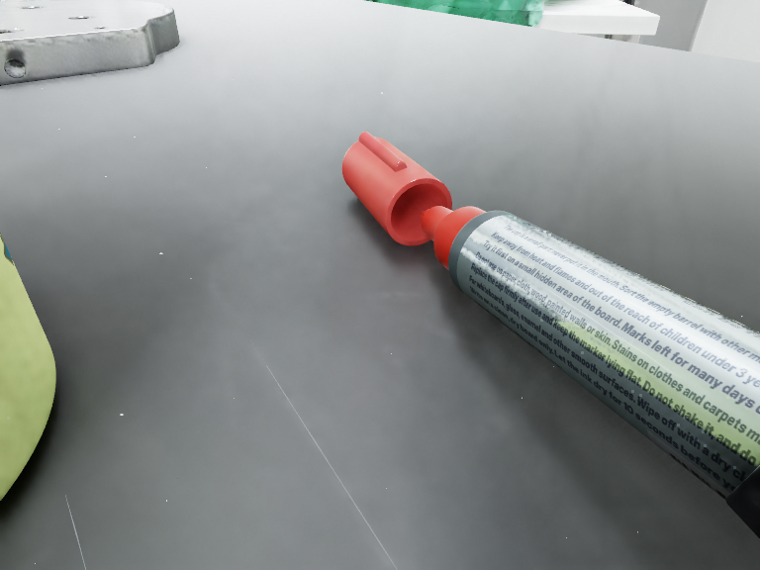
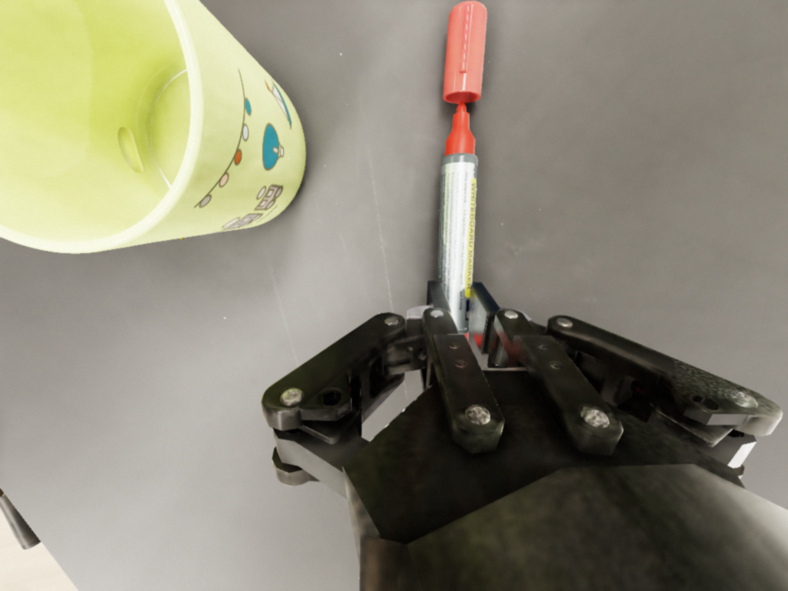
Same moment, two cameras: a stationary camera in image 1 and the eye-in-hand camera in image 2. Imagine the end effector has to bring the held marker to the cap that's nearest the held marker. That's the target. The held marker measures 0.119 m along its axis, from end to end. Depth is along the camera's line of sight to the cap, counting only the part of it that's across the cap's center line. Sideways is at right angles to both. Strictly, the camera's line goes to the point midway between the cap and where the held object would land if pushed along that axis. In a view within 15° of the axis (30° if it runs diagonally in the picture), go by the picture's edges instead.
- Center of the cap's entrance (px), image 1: (419,213)
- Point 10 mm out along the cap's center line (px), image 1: (439,231)
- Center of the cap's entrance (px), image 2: (461,97)
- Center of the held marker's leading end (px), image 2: (461,101)
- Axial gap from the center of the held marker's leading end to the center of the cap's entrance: 1.5 mm

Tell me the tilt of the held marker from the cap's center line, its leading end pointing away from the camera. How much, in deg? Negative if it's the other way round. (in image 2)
8

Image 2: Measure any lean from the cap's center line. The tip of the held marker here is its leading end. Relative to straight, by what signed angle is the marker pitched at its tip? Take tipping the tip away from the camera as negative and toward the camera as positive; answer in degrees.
-8°
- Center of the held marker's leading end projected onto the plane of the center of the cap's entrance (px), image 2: (462,97)
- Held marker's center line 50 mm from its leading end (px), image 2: (457,207)
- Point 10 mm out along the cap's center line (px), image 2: (459,120)
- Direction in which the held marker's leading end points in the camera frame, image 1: [-0.39, -0.40, 0.83]
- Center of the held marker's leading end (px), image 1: (423,214)
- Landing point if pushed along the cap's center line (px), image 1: (420,211)

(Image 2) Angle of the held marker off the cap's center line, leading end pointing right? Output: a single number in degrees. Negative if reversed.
-2

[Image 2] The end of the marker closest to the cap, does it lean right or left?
It leans left.

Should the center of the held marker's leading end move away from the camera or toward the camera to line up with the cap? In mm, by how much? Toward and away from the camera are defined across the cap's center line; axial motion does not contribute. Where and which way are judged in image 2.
Away, 0.5 mm
